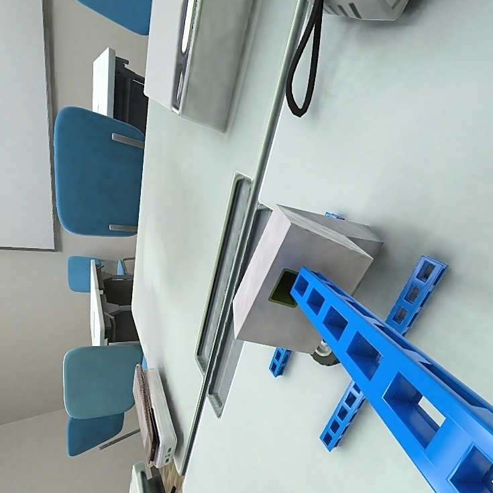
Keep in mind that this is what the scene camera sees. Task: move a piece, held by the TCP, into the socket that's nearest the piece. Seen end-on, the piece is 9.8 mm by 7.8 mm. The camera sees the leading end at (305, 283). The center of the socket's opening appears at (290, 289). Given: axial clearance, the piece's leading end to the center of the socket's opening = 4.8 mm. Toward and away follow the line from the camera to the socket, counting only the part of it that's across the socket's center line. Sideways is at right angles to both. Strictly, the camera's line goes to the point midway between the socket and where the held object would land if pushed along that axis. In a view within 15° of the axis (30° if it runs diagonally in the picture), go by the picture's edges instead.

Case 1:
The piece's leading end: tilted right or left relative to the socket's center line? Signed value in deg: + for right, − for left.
-6

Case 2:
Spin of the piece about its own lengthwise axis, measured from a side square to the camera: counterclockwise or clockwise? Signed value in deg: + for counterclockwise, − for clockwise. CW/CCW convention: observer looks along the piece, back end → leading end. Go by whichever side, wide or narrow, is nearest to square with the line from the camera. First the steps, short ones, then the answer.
Across its leading end, its midline runs from (299, 296) to (312, 269)
Square to the camera, that would run from (295, 293) to (316, 272)
So it's rolled about 23° counterclockwise
So: 23

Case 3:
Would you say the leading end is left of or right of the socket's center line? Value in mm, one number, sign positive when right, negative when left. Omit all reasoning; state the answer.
5.6

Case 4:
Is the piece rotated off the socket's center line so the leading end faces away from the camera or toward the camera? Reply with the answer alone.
Away

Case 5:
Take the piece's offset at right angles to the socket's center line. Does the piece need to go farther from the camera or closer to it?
Farther from the camera, by 2.4 mm.

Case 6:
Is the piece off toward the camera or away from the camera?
toward the camera
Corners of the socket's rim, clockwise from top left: (284, 270), (309, 279), (294, 305), (270, 298)
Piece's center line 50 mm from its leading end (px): (417, 397)
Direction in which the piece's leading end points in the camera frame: [-0.28, -0.32, 0.90]
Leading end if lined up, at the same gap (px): (293, 296)
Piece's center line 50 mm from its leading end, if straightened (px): (395, 439)
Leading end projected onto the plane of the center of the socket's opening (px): (302, 276)
